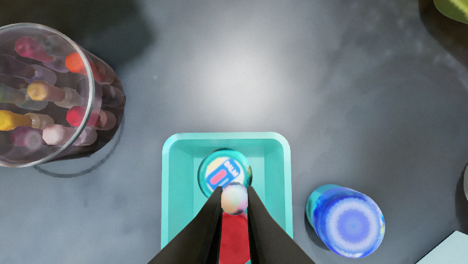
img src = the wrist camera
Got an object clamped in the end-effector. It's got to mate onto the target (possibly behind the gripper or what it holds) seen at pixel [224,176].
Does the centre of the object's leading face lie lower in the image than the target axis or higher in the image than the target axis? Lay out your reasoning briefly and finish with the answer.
Leading end at [234, 194], target at [224, 176]
Gap along the axis ≈ 0.4 mm
Pushed straight on, it lands at [234, 194]
Its miss has a component of 17.7 px toward the bottom of the picture
Scale that way ≈ 1.6 px/mm
Offset = 17.7 / 1.6 = 11.1 mm
=> lower
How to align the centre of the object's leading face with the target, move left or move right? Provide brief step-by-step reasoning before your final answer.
Leading end at [234, 194], target at [224, 176]
Gap along the axis ≈ 0.4 mm
Pushed straight on, it lands at [234, 194]
Its miss has a component of 10.3 px right
Scale that way ≈ 1.57 px/mm
Offset = 10.3 / 1.57 = 6.6 mm
=> left
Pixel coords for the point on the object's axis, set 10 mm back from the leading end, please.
[234, 200]
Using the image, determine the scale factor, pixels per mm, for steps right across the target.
1.6
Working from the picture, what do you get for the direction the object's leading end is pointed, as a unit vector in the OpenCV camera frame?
[0.03, 0.04, 1.00]
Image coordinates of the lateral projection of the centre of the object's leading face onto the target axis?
[224, 177]
